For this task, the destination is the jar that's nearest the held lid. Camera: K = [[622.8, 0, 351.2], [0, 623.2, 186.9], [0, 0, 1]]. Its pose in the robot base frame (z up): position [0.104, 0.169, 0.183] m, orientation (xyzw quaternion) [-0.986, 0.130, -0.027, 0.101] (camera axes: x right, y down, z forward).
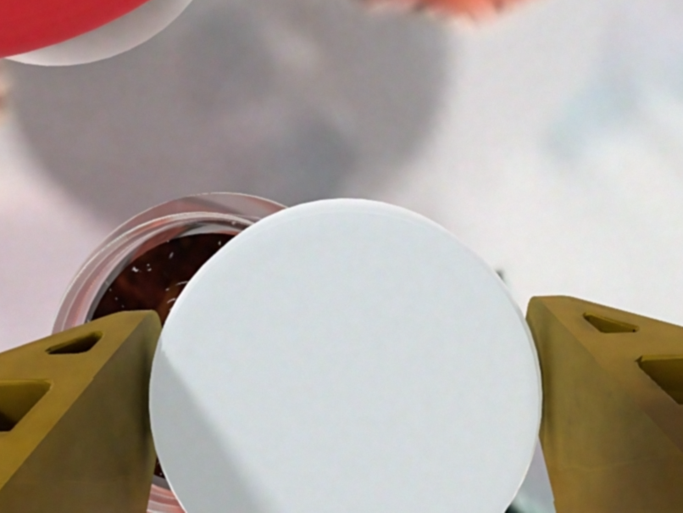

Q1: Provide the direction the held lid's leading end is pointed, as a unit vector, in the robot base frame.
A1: [0.07, 0.22, -0.97]

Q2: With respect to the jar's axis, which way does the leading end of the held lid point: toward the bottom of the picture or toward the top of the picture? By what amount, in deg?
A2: up, 14 degrees

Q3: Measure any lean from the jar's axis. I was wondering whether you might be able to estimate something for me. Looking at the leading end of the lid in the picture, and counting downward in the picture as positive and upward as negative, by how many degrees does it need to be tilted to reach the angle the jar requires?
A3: +14°

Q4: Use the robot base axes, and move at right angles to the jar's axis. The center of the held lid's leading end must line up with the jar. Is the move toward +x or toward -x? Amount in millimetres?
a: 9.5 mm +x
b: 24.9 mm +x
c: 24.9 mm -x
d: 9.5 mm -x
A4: c

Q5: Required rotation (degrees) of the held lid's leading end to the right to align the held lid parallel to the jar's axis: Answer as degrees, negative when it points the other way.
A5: -1

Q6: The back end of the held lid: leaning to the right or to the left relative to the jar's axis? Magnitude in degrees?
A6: left, 1 degree

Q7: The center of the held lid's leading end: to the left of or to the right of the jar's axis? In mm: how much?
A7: right, 26.4 mm

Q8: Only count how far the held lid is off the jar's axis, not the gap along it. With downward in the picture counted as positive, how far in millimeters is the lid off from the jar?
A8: +2.5 mm

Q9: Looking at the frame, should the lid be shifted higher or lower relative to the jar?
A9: Higher

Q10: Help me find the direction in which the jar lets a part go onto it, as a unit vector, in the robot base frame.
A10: [0.00, 0.00, -1.00]

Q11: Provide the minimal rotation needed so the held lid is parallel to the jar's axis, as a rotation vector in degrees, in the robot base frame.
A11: [-13, 4, 0]
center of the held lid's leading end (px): (346, 376)
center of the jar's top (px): (192, 357)
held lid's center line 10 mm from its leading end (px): (346, 400)
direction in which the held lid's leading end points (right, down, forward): [-0.02, -0.03, 1.00]
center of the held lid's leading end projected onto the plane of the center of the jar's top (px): (345, 371)
